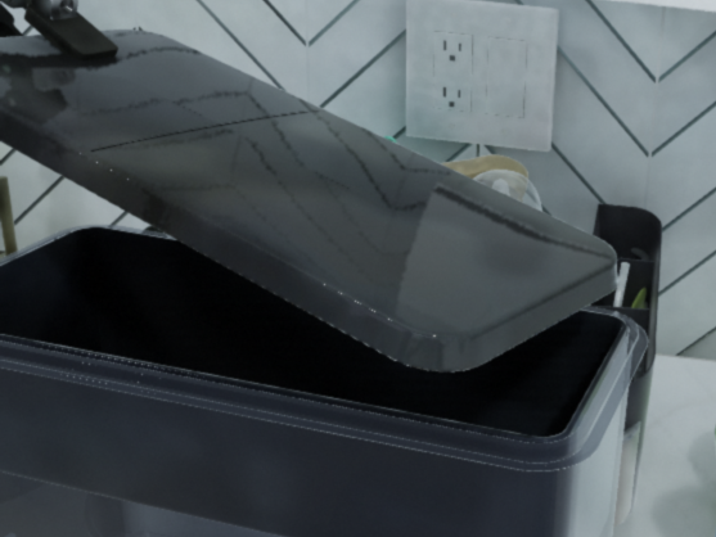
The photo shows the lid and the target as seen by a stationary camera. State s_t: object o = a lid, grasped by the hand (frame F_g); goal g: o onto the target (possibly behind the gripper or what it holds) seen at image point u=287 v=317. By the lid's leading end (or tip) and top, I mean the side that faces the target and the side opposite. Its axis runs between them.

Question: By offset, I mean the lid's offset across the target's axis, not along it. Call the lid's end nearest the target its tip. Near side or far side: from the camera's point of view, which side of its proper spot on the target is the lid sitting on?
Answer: Far side
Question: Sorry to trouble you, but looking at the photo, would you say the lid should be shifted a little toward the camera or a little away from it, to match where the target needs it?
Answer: toward
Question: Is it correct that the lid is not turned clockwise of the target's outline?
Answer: No
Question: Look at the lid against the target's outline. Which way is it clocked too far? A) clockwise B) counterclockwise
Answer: A
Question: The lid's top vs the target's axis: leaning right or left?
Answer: Right
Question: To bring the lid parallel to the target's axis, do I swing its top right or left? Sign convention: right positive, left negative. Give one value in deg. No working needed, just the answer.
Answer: -8.6
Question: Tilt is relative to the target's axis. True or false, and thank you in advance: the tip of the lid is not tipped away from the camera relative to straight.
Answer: False
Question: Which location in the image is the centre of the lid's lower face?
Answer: [259, 177]
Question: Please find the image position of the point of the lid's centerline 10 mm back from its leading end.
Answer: [262, 155]
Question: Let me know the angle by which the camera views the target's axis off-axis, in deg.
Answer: 64.3°
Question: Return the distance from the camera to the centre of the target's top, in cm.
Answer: 49.8 cm
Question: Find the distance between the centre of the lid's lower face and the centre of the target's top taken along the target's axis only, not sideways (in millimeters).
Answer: 60.9 mm
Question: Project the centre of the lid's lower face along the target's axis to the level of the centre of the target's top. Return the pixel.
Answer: [265, 307]
